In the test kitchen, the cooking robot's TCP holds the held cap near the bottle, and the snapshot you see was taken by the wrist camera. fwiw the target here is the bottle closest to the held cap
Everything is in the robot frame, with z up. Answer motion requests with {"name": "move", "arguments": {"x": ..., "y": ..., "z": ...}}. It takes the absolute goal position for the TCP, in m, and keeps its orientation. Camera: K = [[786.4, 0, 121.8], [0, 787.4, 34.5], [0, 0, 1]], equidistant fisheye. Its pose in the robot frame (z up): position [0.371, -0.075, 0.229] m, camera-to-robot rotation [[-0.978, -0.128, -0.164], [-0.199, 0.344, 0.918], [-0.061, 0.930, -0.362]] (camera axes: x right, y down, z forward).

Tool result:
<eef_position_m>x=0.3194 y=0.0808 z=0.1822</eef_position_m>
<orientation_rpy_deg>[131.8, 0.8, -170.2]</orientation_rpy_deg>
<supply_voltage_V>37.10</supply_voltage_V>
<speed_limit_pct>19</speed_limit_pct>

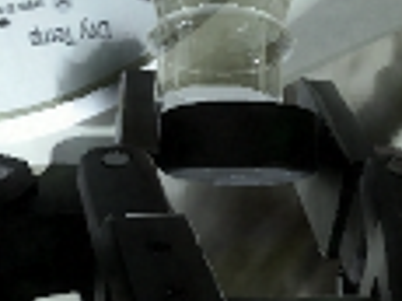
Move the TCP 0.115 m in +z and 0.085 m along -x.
{"name": "move", "arguments": {"x": 0.2344, "y": 0.0808, "z": 0.2972}}
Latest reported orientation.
[131.8, 0.8, -170.2]
